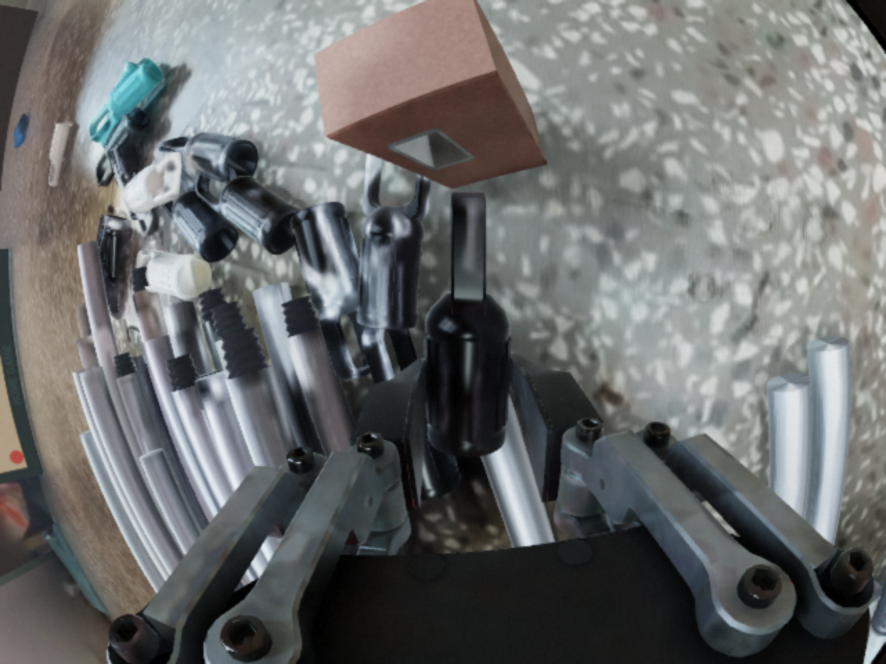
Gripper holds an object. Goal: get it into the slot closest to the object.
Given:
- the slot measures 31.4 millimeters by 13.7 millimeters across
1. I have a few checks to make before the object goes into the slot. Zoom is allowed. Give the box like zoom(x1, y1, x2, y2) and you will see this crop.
zoom(250, 80, 680, 510)
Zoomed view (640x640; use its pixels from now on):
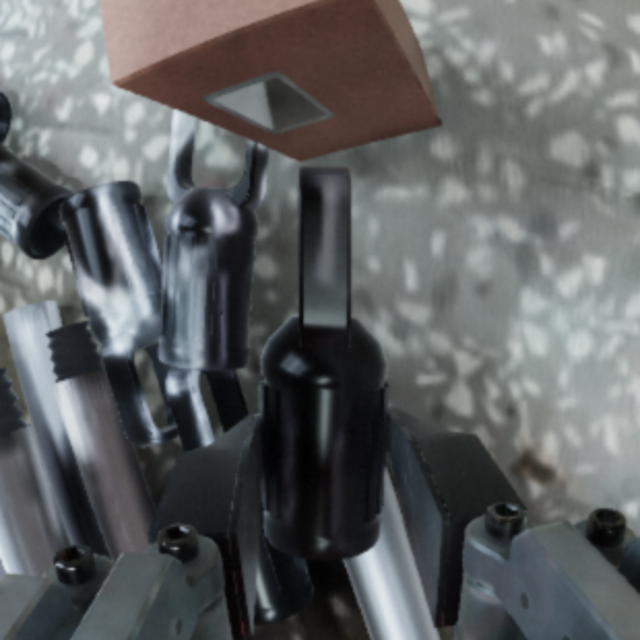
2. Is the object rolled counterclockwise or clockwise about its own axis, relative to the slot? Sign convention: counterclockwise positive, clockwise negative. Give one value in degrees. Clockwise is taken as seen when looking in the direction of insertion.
-17.8
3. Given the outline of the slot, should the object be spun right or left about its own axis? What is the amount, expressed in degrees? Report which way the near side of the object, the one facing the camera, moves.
left, 17.8 degrees
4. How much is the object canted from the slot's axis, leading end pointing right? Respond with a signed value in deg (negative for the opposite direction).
+13.0
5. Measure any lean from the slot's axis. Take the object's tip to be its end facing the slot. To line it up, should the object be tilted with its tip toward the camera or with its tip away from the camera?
Tilt it 5.2° with its tip away from the camera.
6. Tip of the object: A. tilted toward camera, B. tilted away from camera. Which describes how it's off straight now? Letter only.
A
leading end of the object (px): x=324, y=170
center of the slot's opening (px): x=275, y=107
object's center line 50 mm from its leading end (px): x=318, y=402
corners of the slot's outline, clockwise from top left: x=211, y=99, x=276, y=76, x=327, y=114, x=273, y=130
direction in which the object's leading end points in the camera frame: [0.02, -0.98, -0.22]
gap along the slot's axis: 15 mm
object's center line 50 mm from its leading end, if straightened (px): x=371, y=402
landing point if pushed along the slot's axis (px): x=308, y=103
